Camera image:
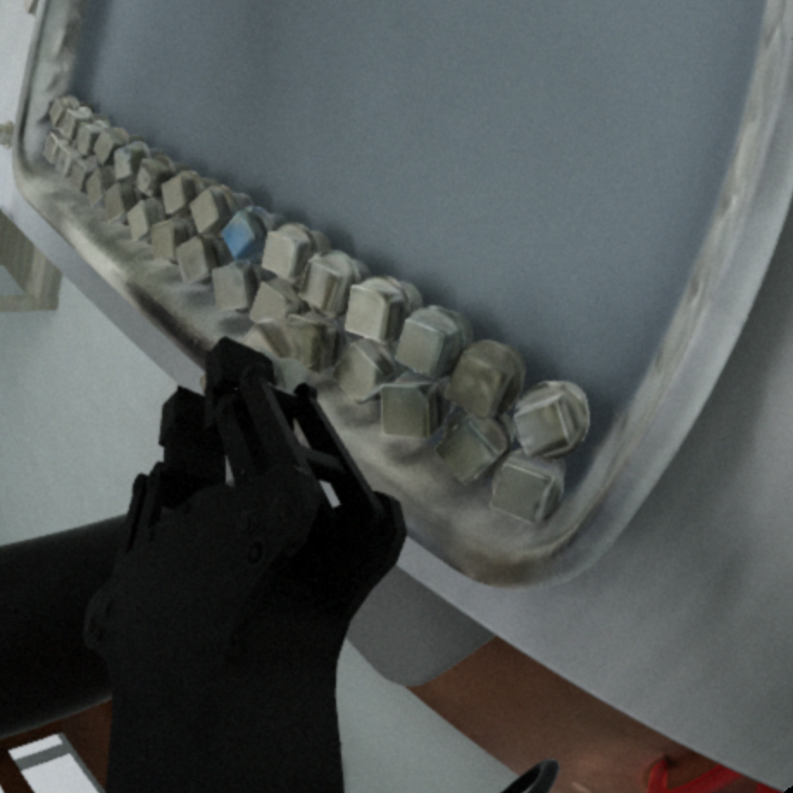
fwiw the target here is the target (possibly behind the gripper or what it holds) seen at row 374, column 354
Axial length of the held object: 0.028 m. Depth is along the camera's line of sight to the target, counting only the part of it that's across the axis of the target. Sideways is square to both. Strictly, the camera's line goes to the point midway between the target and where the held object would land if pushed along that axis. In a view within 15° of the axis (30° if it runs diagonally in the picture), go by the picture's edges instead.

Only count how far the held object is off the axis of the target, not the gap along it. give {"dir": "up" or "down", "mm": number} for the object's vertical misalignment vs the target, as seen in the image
{"dir": "up", "mm": 2.3}

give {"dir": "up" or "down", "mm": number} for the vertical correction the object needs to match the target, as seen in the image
{"dir": "down", "mm": 2.3}

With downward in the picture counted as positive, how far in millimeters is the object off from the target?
-2.3 mm

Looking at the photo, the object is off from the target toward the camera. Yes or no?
Yes

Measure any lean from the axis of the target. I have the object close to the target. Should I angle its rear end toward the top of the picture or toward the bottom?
Bottom

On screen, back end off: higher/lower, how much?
Higher, 9°
